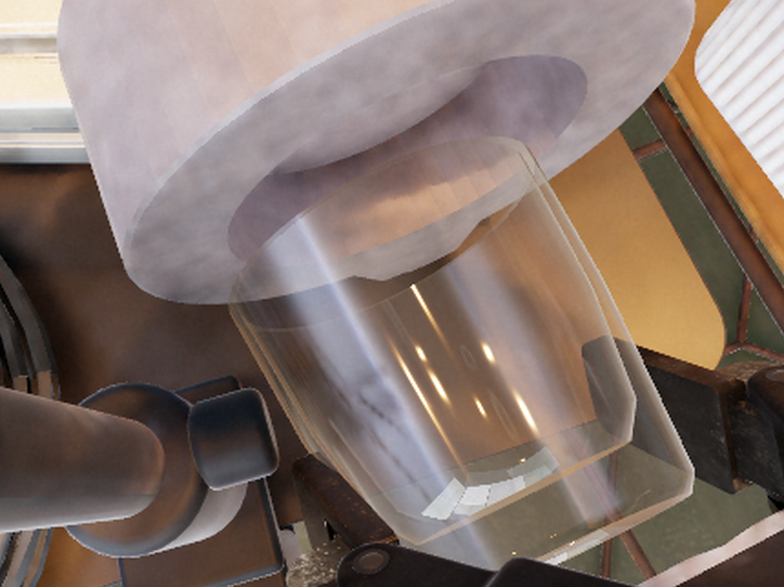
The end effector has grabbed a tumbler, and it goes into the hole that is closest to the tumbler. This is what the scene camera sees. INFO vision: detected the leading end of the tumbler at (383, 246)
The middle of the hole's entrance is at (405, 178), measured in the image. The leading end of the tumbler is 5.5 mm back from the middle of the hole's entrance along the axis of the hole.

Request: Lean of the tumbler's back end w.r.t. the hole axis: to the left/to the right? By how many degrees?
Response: 4° right
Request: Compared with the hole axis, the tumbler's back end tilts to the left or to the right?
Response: right
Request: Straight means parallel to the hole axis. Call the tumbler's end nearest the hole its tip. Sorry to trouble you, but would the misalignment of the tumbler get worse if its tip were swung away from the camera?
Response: Yes
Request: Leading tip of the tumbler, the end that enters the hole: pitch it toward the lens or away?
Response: Toward the lens
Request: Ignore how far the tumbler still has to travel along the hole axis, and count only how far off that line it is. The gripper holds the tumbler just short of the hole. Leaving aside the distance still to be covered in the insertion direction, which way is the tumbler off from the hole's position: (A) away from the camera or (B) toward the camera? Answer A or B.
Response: A
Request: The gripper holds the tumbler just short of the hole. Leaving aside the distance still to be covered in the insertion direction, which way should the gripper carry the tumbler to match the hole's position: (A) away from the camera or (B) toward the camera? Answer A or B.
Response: B
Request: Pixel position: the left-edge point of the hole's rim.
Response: (237, 258)
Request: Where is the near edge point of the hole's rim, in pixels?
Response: (377, 101)
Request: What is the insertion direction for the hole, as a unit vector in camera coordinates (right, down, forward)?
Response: [-0.35, -0.86, 0.36]
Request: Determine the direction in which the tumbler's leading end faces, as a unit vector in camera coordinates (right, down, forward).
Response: [-0.39, -0.80, 0.45]
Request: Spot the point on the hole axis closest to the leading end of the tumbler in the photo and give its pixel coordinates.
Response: (416, 201)
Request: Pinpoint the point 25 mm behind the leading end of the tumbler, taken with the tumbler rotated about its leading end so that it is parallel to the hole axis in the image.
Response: (429, 346)
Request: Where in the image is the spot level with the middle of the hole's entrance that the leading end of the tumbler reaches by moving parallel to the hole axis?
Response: (373, 226)
